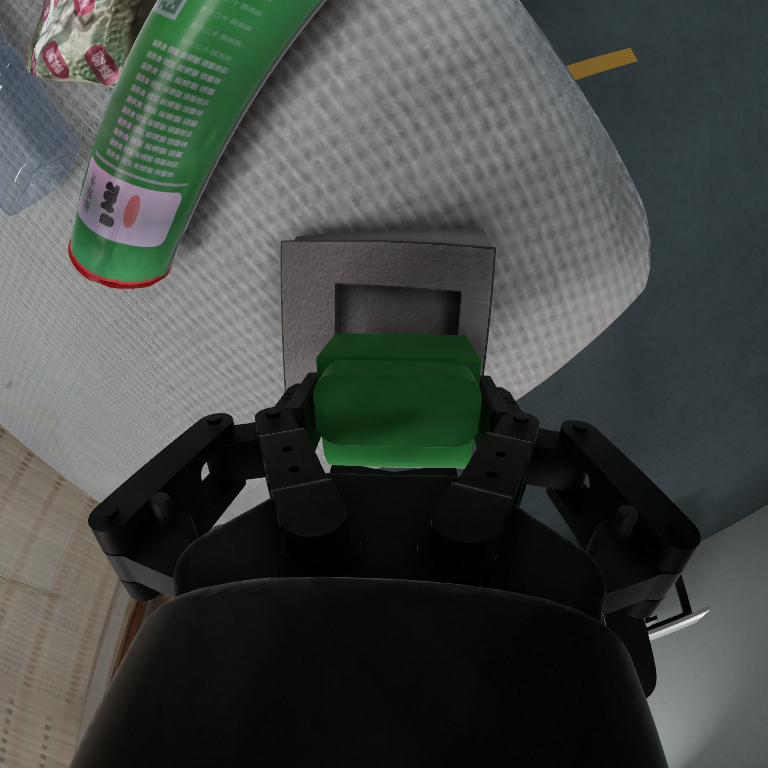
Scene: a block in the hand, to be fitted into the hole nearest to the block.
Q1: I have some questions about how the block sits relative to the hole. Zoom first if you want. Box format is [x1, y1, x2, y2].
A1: [220, 200, 550, 530]
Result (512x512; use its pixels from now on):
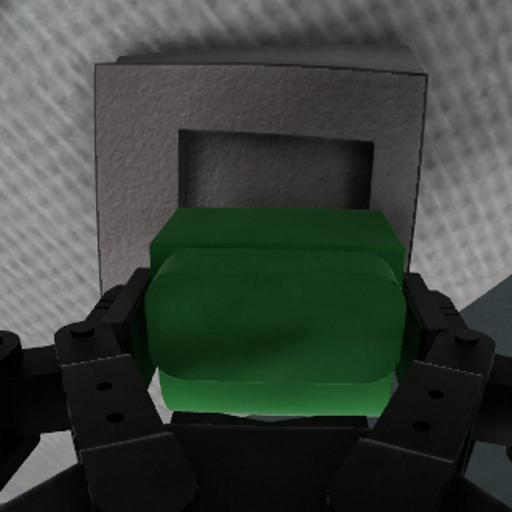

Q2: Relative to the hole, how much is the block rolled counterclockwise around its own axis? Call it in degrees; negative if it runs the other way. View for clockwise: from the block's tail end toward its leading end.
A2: 2

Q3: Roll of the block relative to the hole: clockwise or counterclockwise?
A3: counterclockwise

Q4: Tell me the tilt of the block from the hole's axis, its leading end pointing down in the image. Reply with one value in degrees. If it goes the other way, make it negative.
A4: -1

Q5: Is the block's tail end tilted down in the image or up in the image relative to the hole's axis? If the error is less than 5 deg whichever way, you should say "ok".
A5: ok

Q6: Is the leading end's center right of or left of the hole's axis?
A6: right

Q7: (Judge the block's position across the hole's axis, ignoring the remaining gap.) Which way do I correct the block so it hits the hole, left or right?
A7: left

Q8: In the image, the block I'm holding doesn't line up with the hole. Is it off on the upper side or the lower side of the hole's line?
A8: lower

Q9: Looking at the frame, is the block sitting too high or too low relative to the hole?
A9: Too low
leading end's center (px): (278, 299)
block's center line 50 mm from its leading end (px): (274, 380)
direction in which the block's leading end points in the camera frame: [0.06, -0.35, 0.93]
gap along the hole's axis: 11.7 mm
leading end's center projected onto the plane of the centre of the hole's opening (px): (285, 287)
